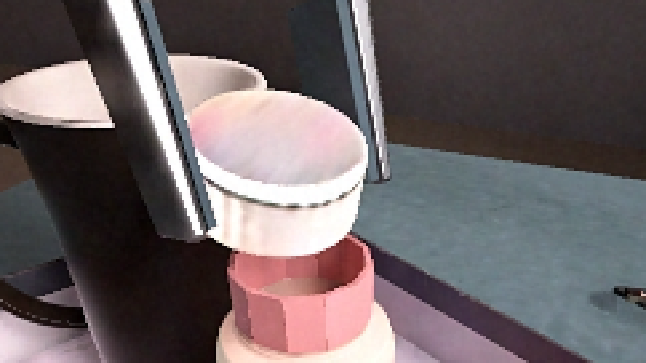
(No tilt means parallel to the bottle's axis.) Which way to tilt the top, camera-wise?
Away from the camera.
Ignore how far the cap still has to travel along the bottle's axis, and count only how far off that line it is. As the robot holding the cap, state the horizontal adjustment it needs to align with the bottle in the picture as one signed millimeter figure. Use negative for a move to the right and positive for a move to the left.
-5.3 mm
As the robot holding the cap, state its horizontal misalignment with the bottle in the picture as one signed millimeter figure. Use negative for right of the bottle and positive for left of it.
+5.3 mm
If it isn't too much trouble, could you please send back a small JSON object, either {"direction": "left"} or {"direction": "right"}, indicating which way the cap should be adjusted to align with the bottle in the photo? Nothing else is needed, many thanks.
{"direction": "right"}
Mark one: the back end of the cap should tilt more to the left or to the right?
left
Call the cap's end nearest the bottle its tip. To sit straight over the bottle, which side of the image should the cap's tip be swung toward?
Right
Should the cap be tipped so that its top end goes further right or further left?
left
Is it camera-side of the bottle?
No.
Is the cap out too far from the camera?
Yes
